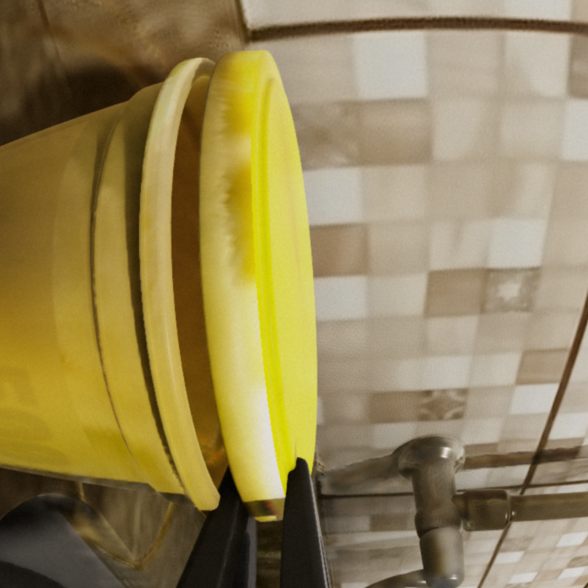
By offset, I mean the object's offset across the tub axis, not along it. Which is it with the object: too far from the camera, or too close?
Too far from the camera, 5 mm.

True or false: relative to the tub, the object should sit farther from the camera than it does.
False

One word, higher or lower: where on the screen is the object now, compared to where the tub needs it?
higher

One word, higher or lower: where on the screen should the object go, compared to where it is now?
lower

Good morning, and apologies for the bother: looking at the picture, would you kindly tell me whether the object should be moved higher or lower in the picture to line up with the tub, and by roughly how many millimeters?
Lower, by 1 mm
